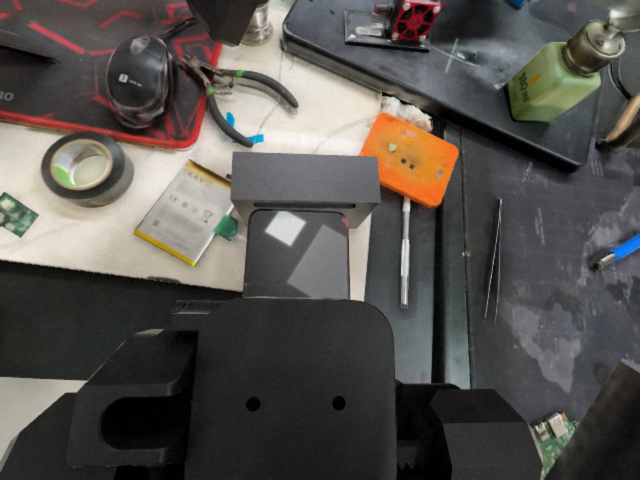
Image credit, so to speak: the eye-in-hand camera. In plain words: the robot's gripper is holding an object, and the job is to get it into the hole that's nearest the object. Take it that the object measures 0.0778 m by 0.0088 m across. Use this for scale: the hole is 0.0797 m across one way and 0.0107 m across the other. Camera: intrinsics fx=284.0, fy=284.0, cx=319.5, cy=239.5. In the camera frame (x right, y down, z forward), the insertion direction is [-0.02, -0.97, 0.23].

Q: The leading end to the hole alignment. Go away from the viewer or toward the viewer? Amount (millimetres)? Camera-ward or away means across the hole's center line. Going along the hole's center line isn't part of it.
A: Can't tell exactly from this view: somewhere between 9.0 mm toward and 1.0 mm away. A closer look or another angle would help.
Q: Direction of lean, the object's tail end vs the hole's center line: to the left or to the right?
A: Left
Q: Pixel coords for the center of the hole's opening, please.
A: (305, 205)
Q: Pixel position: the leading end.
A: (299, 211)
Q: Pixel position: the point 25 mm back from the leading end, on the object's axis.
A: (298, 241)
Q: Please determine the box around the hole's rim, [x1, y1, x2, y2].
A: [254, 202, 356, 208]
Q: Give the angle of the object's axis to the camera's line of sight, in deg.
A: 68.8
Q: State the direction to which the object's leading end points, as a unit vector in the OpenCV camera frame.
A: [0.00, -0.96, 0.27]
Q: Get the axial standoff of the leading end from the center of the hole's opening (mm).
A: 3.1
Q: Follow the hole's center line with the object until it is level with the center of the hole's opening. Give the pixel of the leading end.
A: (299, 207)
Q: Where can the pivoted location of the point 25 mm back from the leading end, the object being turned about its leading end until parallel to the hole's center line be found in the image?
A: (299, 241)
